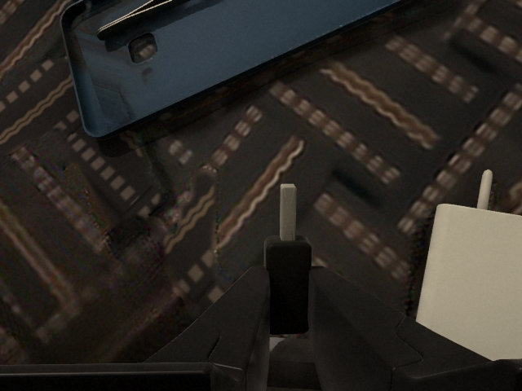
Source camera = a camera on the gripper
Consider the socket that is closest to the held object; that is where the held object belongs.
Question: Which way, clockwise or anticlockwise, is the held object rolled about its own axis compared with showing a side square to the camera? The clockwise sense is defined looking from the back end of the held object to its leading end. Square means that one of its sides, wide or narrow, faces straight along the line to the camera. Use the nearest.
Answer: Anticlockwise
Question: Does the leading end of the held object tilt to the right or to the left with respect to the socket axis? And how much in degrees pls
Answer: 0°
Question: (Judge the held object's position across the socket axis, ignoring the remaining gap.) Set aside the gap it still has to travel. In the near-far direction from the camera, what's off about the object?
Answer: It's too far from the camera.
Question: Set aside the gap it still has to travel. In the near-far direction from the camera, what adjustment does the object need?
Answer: Move it nearer the camera.
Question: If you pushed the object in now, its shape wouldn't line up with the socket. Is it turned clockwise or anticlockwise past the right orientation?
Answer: It's turned anticlockwise past it.
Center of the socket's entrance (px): (295, 374)
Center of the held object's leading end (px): (286, 328)
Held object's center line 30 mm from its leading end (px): (288, 214)
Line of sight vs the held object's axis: 60°
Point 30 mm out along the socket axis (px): (298, 252)
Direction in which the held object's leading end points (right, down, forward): [0.00, 0.97, 0.23]
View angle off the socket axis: 55°
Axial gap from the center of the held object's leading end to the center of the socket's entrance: 6.2 mm
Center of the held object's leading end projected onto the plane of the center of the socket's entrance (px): (285, 350)
